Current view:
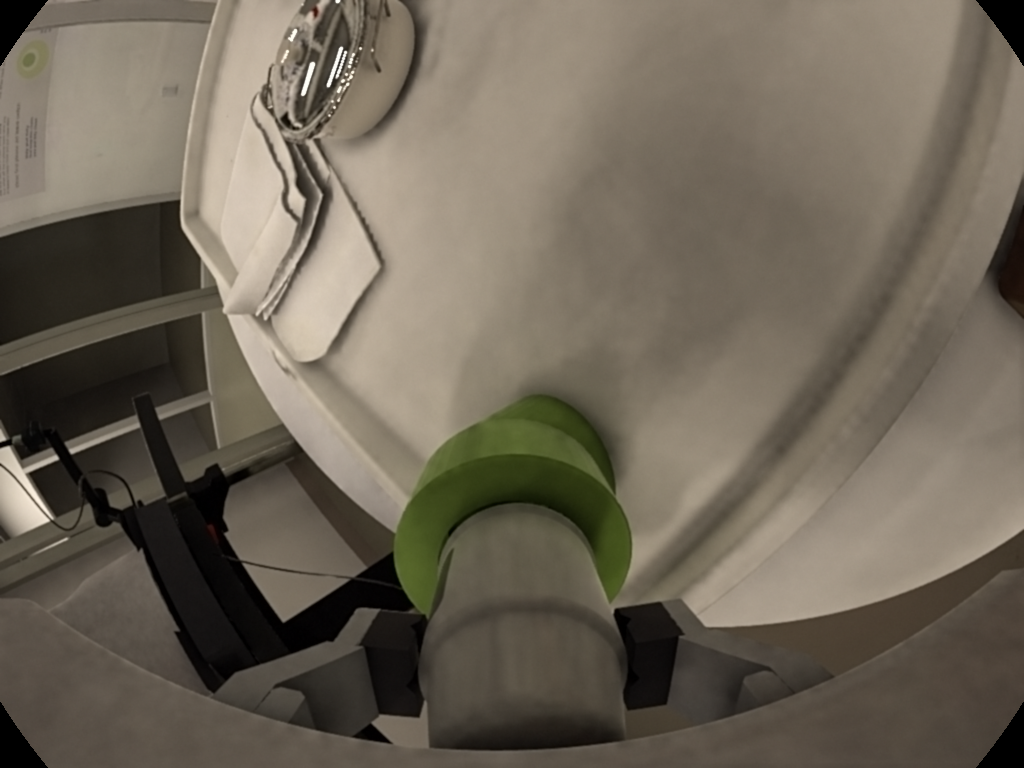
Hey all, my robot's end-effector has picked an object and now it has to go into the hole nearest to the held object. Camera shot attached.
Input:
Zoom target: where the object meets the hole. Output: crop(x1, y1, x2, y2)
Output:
crop(220, 288, 700, 768)
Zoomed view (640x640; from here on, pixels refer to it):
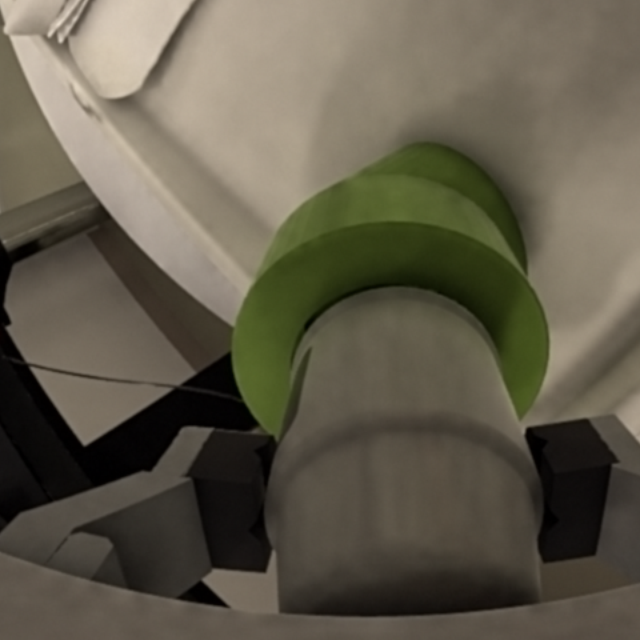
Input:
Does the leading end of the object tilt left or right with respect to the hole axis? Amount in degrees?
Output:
0 deg
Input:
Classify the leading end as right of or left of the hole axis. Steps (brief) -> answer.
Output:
Leading end at [396, 384], hole at [391, 371]
Gap along the axis ≈ 6.9 mm
Pushed straight in, it lands at [395, 366]
Its miss has a component of 3.8 px right
Scale that way ≈ 4.36 px/mm
Offset = 3.8 / 4.36 = 0.9 mm
Answer: Right
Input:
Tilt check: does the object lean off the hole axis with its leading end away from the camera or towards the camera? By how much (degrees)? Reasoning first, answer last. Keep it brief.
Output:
If it were straight, the object would be seen about 37° from end-on
It's seen about 25° from end-on
Its rear end leans 37 - 25 = 12° towards the camera, so its leading end points away from the camera
Answer: 12 deg away
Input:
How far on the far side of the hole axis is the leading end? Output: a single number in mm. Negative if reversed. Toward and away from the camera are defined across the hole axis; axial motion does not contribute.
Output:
-1.3
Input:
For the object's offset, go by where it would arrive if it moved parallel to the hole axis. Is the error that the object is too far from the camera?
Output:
No
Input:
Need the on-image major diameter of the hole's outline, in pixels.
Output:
201
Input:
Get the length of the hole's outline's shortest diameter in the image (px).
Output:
159
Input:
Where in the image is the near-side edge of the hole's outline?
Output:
[386, 283]
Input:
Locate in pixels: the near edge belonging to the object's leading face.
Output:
[391, 286]
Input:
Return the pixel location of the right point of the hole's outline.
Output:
[492, 363]
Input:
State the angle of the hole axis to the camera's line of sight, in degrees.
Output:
36
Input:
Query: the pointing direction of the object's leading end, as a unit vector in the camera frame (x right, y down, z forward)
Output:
[-0.01, 0.03, 1.00]
